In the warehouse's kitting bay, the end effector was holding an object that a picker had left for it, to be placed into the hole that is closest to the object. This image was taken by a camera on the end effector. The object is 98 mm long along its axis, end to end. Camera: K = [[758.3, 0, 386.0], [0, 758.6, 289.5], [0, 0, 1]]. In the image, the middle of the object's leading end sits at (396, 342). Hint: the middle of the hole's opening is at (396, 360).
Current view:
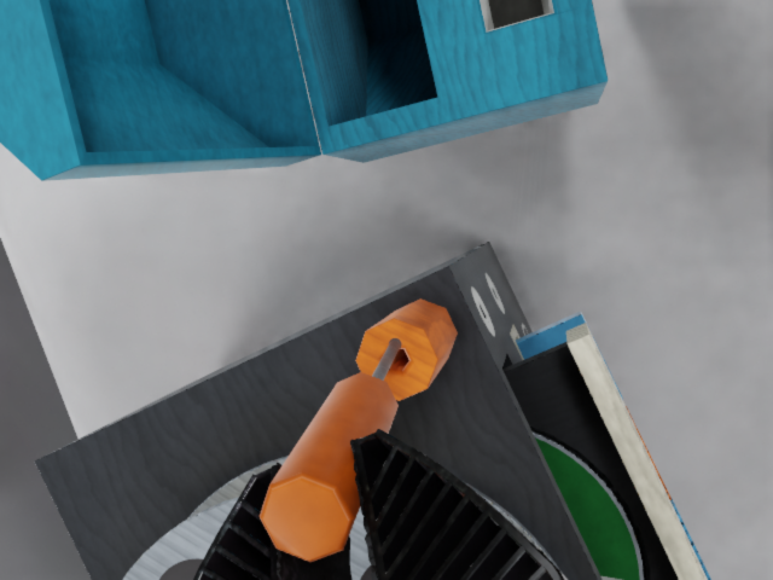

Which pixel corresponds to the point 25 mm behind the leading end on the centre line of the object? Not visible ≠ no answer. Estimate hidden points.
(381, 371)

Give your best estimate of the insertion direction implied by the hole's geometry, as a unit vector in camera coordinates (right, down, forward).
[0.21, -0.11, 0.97]

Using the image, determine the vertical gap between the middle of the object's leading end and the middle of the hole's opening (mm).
2.7 mm

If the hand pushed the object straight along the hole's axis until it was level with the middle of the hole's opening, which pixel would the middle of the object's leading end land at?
(398, 341)

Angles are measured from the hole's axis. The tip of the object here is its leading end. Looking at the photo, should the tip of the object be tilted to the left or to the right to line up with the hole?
To the right.

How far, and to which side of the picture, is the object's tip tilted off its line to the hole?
3° to the left

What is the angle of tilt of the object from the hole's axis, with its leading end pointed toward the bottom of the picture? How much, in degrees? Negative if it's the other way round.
-6

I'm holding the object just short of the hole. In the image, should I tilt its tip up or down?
Down

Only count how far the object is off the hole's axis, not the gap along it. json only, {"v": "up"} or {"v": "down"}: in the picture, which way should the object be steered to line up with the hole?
{"v": "down"}

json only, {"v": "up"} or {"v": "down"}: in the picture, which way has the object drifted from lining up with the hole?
{"v": "up"}
